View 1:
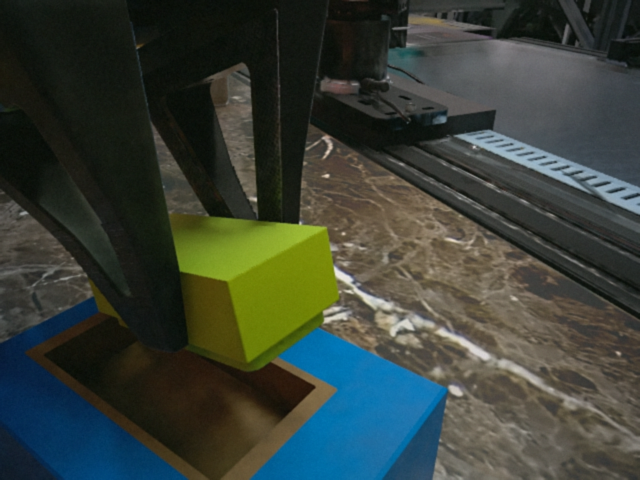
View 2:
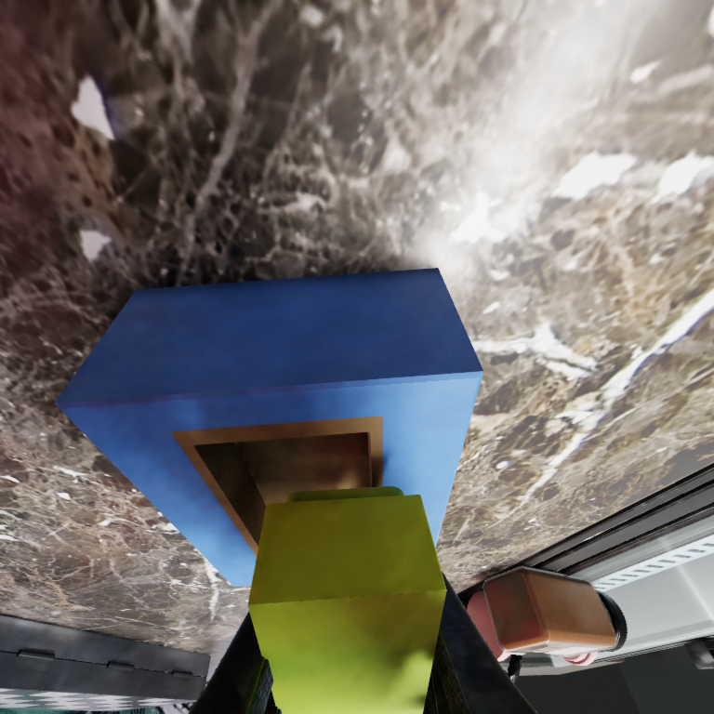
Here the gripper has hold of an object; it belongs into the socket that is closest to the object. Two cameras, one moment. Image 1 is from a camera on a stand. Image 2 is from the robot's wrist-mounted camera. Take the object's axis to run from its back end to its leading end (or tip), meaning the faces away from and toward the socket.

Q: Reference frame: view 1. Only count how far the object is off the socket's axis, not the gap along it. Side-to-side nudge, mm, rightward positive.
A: -11.8 mm

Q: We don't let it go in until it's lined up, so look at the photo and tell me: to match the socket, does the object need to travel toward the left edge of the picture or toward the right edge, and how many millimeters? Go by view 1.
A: Toward the left edge, 11.8 mm

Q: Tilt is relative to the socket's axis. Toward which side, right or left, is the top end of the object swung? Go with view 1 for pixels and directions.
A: left

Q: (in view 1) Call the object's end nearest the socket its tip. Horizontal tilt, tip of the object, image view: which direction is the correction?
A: Left

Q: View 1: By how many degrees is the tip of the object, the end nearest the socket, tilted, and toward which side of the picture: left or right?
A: 8° to the right

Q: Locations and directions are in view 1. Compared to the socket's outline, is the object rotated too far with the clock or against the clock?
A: with

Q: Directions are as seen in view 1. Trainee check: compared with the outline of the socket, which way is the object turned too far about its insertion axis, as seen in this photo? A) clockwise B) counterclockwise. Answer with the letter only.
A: A

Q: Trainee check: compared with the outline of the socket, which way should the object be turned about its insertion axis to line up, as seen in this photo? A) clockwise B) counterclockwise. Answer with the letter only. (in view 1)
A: B

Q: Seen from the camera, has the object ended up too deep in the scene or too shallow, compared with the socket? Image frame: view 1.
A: Too deep

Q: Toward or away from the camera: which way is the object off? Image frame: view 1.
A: Away from the camera

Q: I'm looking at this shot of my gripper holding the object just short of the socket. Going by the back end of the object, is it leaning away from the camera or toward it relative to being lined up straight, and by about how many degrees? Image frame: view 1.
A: Away from the camera, 12°

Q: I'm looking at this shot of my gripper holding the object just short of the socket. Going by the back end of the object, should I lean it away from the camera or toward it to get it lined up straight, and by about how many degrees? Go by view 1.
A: Toward the camera, 12°
